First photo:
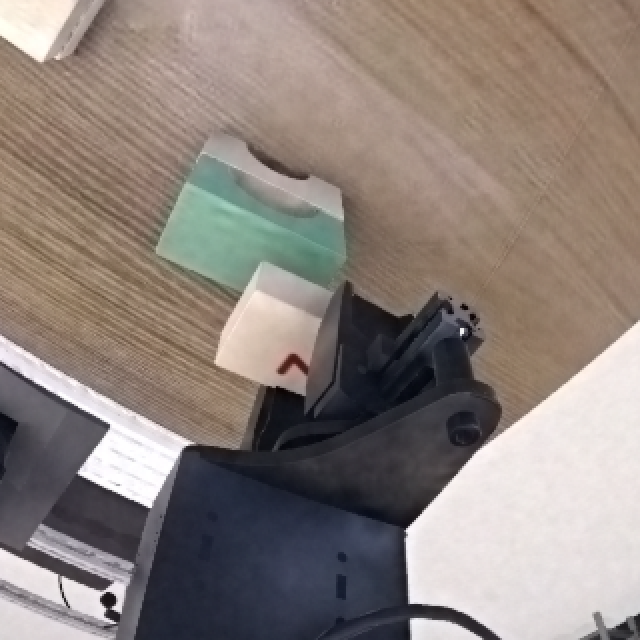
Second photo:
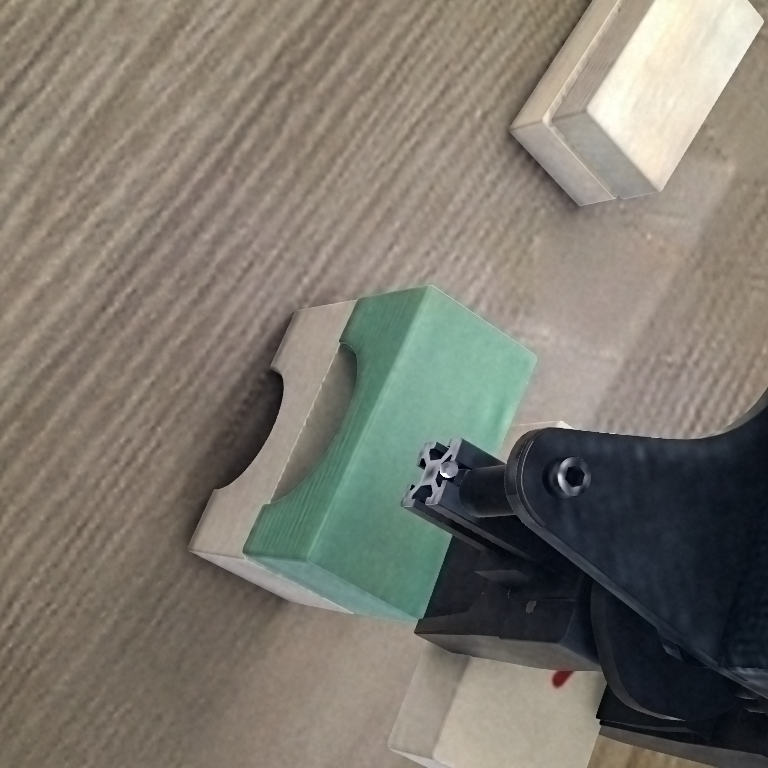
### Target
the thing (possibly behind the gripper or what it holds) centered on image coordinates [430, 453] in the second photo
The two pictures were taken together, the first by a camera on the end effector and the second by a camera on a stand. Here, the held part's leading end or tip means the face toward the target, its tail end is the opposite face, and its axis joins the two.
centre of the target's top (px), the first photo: [249, 256]
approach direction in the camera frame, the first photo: [-0.10, -0.53, 0.84]
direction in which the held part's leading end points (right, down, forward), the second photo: [-0.50, 0.08, 0.86]
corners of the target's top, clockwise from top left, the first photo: [185, 181], [348, 258], [306, 322], [152, 254]
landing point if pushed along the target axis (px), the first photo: [328, 272]
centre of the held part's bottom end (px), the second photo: [512, 614]
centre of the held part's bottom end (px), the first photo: [333, 337]
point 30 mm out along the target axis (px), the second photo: [520, 455]
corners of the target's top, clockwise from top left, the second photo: [431, 280], [542, 355], [428, 628], [305, 561]
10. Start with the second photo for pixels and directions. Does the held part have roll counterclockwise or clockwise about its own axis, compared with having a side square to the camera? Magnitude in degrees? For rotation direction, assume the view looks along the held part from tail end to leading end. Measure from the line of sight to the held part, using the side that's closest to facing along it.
19 degrees clockwise
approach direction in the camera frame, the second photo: [-0.52, 0.03, 0.85]
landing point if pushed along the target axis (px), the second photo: [404, 595]
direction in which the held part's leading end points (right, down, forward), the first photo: [-0.05, -0.54, 0.84]
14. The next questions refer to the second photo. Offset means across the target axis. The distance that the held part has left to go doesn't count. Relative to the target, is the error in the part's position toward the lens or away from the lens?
Toward the lens
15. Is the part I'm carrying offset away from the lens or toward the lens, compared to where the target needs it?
It's offset toward the lens.
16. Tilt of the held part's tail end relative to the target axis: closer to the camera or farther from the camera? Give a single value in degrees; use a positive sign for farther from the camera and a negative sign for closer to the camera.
-1
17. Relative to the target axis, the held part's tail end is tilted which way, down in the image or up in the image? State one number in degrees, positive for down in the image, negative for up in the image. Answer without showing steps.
-3
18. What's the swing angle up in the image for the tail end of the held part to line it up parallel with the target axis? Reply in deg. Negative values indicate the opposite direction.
-3
